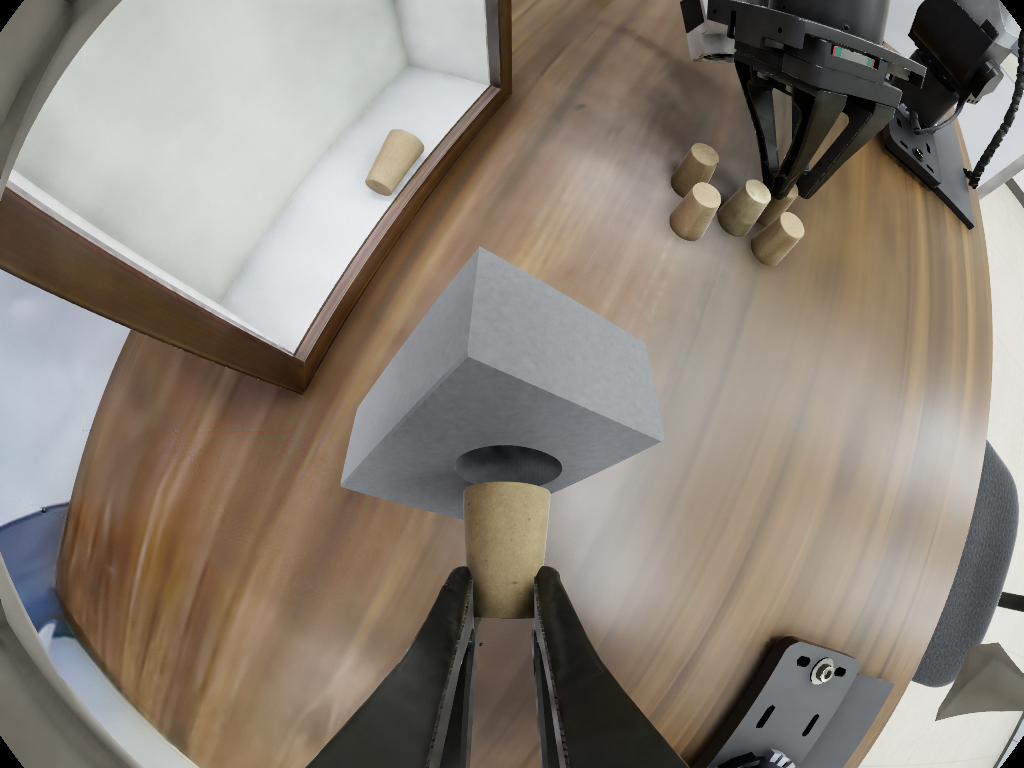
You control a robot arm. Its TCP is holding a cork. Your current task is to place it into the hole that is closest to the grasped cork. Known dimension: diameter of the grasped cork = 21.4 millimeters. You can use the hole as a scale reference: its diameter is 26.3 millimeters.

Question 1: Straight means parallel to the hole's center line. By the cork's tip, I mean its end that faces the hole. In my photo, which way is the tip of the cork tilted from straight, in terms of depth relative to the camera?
Toward the camera

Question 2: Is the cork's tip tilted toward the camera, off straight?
Yes.

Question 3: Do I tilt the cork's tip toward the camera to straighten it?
No.

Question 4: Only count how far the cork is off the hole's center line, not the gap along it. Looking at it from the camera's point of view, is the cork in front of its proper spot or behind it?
behind
